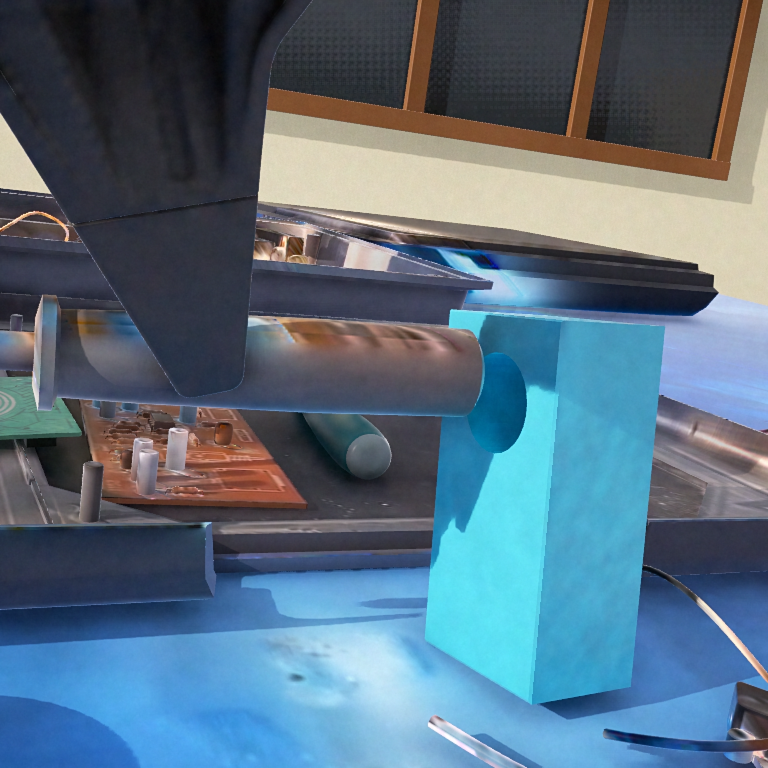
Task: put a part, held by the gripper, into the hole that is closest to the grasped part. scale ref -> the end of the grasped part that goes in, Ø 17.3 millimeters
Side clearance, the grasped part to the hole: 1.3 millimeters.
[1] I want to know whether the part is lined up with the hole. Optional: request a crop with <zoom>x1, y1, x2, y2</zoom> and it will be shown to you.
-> <zoom>180, 240, 570, 630</zoom>
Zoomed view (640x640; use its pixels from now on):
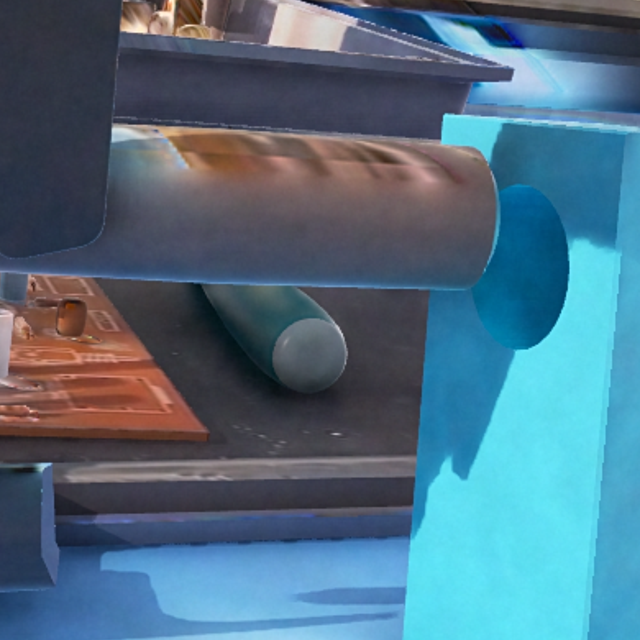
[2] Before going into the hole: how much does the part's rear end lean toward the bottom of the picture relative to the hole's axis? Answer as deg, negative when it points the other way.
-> -1.4
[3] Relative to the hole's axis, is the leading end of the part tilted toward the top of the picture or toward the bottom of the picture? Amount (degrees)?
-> 1.4° down
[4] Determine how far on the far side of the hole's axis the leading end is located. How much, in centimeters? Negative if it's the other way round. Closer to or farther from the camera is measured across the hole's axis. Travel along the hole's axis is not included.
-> 0.17
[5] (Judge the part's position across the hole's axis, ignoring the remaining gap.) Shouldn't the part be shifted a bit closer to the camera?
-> Yes
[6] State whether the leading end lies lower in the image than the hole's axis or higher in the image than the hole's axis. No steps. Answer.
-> Higher
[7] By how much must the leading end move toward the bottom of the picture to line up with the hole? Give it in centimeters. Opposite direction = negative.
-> 0.58
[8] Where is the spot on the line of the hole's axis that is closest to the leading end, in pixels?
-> [485, 267]
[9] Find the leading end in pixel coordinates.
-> [477, 218]
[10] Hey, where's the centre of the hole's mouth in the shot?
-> [517, 267]
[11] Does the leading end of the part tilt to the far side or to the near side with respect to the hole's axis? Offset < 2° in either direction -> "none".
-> Near side
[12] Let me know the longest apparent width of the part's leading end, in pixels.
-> 143
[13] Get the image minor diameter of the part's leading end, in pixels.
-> 58
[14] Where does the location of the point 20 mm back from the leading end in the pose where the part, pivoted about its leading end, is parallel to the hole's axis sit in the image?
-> [333, 215]
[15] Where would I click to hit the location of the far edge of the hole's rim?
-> [469, 265]
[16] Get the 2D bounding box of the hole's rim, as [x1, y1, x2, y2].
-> [469, 184, 569, 350]
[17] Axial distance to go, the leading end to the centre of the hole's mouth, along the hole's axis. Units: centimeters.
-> 0.47 cm
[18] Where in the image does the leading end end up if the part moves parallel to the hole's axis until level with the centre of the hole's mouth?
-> [509, 219]
